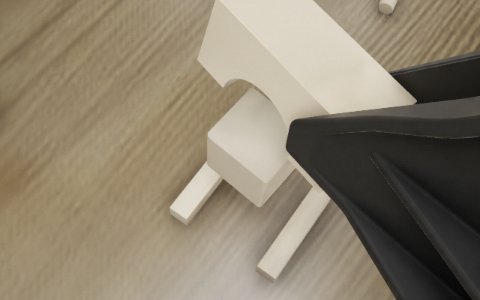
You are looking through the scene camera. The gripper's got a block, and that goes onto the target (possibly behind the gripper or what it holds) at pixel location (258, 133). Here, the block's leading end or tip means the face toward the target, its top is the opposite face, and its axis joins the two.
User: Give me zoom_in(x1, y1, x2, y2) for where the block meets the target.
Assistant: zoom_in(200, 0, 470, 270)
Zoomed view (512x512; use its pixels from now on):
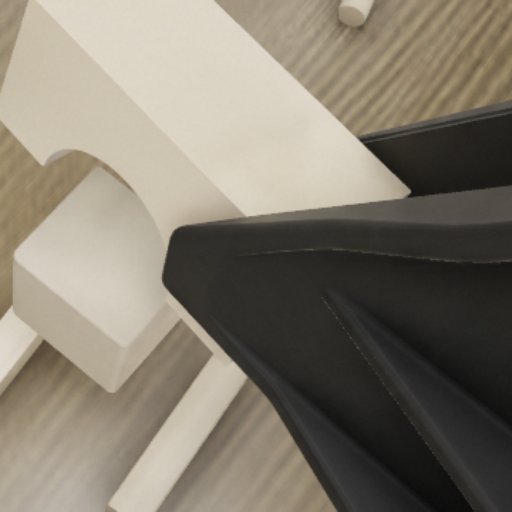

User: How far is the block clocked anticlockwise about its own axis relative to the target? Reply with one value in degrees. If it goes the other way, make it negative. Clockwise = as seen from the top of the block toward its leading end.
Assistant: -10

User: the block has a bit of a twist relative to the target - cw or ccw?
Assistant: cw

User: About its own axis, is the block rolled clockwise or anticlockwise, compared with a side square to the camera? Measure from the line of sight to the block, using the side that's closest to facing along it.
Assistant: Clockwise

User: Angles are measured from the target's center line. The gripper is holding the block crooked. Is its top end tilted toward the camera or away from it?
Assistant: away

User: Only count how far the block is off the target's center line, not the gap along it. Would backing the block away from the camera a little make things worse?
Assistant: No

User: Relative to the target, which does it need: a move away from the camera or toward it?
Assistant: away
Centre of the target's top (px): (111, 253)
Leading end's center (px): (161, 201)
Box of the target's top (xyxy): [7, 163, 213, 349]
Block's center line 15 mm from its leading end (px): (190, 147)
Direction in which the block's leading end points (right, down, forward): [-0.26, 0.54, 0.80]
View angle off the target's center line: 26°
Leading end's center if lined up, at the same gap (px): (124, 188)
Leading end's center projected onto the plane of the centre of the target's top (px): (144, 264)
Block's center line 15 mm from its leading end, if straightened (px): (173, 158)
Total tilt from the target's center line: 15°
